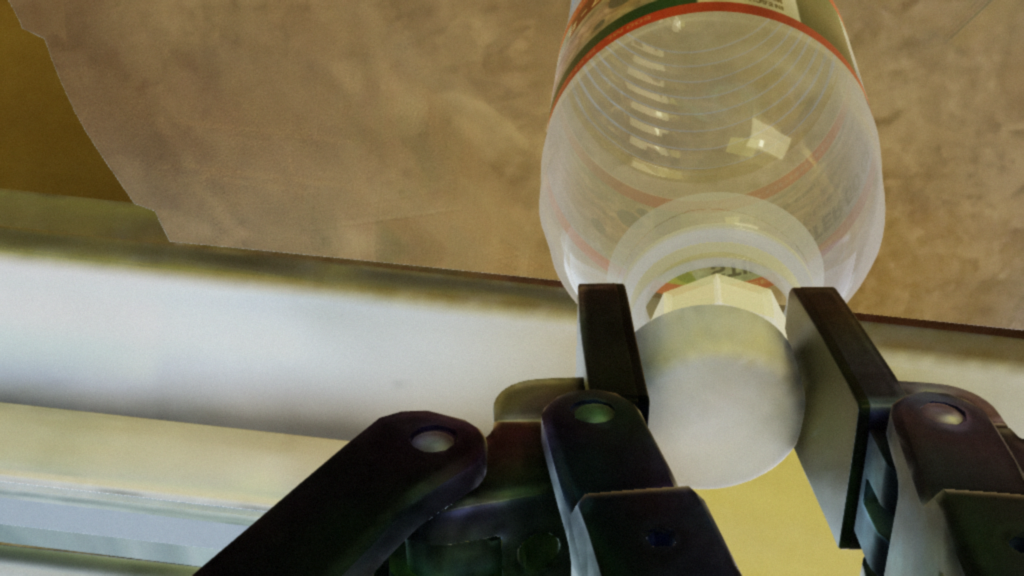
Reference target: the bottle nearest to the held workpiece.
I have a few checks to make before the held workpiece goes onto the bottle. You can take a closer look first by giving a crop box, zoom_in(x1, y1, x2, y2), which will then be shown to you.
zoom_in(600, 190, 930, 520)
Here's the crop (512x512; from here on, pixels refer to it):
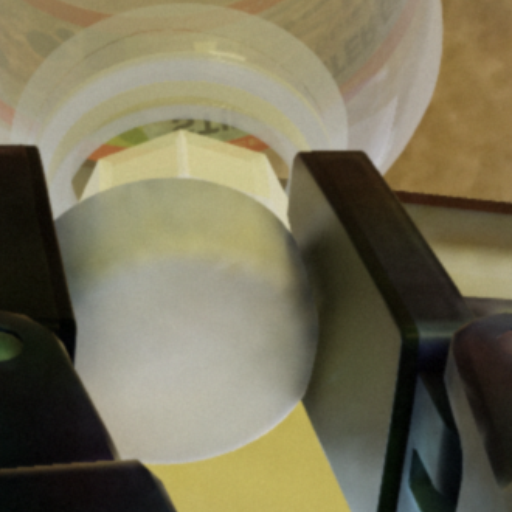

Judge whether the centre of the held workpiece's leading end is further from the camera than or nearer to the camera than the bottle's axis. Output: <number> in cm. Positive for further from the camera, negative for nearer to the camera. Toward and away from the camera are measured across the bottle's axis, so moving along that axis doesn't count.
0.03

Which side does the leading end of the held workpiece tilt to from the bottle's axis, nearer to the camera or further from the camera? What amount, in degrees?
further, 2°

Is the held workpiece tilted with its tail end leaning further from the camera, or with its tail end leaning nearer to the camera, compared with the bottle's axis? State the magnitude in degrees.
nearer, 2°

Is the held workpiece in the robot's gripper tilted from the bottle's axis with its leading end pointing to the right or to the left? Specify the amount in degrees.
left, 6°

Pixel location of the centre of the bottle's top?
(185, 265)

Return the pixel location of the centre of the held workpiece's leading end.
(159, 293)

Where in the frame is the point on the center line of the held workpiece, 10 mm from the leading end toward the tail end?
(172, 359)

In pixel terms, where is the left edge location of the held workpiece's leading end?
(15, 307)

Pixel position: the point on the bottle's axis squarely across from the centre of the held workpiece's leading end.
(187, 290)

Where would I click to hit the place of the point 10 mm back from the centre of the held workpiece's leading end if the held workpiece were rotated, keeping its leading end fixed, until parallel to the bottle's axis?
(162, 363)

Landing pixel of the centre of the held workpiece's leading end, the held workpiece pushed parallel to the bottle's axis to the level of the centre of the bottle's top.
(158, 268)

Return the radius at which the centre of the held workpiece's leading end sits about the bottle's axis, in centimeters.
0.27 cm
